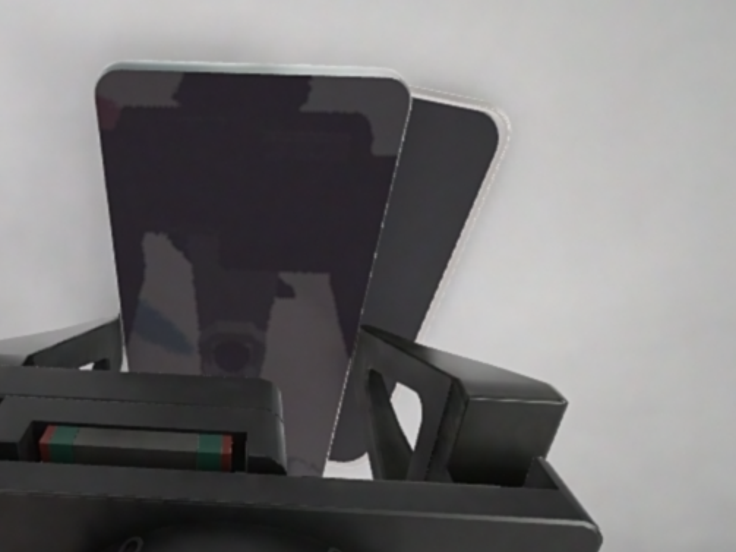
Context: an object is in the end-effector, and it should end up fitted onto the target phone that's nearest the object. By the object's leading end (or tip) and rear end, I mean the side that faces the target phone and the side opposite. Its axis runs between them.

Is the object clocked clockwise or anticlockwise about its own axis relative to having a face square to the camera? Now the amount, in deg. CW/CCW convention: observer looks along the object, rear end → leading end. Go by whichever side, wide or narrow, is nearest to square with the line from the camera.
clockwise, 1 deg
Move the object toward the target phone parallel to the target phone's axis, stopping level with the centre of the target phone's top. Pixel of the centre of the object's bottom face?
(238, 302)
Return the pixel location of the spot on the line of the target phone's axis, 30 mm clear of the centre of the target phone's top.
(345, 350)
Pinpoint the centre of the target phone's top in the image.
(330, 305)
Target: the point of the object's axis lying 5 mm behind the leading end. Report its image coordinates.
(237, 337)
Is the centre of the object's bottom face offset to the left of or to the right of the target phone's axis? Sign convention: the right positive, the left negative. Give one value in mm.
-32.7
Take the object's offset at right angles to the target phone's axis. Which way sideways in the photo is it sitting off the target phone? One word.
left
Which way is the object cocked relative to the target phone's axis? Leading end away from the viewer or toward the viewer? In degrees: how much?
toward, 9 deg
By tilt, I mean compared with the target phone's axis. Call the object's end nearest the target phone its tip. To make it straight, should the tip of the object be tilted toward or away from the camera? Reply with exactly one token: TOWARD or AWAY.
AWAY
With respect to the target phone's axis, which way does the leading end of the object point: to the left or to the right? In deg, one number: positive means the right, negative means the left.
2
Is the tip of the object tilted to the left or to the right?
The tip is tilted to the right.
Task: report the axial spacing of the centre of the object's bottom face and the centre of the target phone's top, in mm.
17.7 mm
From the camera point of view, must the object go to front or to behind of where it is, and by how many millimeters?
To behind, 6.8 mm
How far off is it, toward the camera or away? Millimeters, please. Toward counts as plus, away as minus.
+6.8 mm
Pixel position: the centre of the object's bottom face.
(238, 327)
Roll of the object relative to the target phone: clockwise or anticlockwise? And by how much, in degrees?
anticlockwise, 9 deg
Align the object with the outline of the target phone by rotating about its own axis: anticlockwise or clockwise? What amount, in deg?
clockwise, 9 deg
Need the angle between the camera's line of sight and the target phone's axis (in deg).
30 deg
